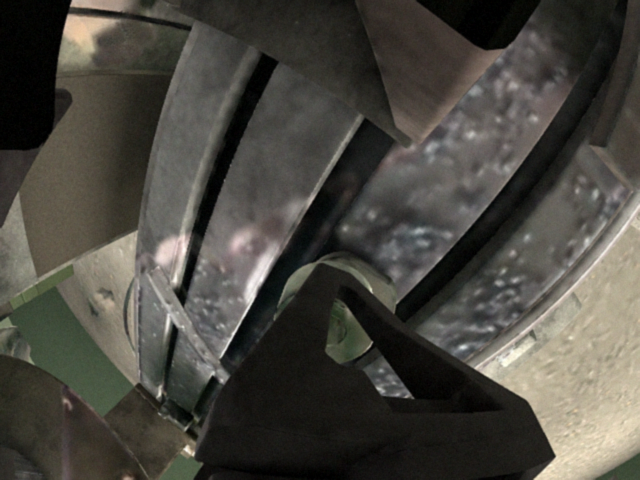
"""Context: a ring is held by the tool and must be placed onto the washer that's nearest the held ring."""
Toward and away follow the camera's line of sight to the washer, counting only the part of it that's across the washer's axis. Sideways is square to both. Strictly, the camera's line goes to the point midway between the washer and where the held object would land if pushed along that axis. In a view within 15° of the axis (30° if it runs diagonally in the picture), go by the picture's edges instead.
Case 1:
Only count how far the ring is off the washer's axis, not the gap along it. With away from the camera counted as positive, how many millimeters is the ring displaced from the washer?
-2 mm
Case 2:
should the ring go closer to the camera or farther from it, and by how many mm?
farther from the camera, 2 mm
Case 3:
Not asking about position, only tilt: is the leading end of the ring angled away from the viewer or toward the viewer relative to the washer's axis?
Away
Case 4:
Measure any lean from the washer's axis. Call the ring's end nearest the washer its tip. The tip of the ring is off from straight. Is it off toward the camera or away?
away
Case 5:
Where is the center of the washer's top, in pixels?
(346, 301)
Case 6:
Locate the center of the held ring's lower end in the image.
(327, 300)
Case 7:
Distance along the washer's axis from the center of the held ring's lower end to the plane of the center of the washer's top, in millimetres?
8 mm
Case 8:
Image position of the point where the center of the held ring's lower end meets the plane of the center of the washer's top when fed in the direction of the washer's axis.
(333, 290)
